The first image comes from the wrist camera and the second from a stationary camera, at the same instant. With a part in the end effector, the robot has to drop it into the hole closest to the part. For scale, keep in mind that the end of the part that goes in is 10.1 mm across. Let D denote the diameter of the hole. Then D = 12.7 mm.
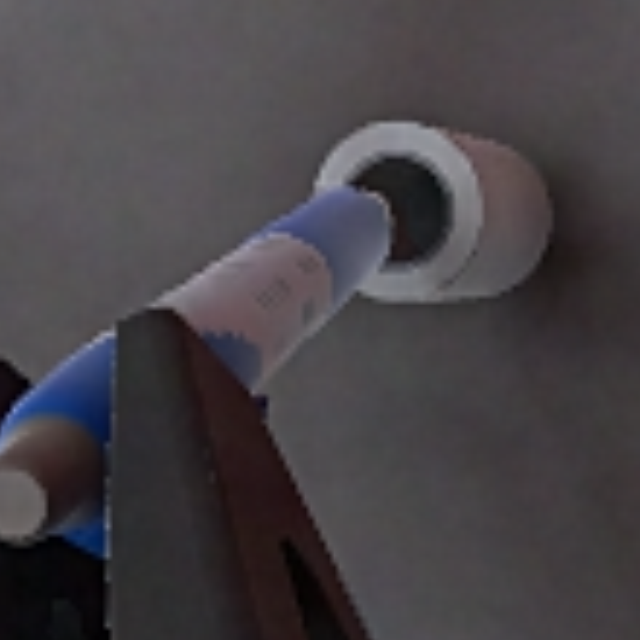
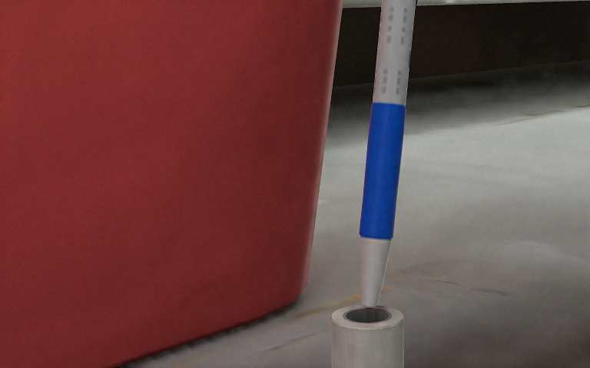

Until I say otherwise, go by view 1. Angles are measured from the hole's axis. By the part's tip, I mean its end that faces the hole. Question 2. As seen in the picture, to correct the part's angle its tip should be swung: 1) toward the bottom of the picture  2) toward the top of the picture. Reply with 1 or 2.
1
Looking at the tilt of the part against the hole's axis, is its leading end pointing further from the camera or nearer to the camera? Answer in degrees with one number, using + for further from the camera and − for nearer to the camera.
10
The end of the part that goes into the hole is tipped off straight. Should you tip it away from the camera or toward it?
toward
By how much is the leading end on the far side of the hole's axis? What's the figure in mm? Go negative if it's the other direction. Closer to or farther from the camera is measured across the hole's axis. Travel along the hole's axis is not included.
1.9
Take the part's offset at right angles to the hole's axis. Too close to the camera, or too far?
Too far.
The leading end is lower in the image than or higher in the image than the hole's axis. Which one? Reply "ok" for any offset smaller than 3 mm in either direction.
ok
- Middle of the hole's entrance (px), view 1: (395, 210)
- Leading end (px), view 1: (371, 212)
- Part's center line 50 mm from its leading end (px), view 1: (300, 273)
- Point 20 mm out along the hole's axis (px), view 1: (345, 205)
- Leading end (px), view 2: (369, 307)
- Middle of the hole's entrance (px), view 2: (367, 315)
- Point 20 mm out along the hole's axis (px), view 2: (366, 250)
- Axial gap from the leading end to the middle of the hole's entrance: 3.3 mm
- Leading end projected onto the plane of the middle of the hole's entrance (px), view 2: (369, 317)
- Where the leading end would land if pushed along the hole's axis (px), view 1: (379, 212)
